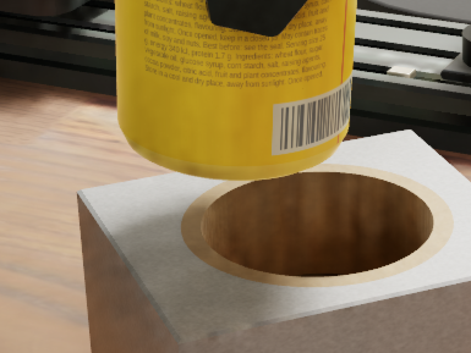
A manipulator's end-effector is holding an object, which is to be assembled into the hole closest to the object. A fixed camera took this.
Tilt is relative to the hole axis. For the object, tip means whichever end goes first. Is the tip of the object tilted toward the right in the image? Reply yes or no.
no
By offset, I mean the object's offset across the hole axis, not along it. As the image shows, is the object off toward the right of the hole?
No
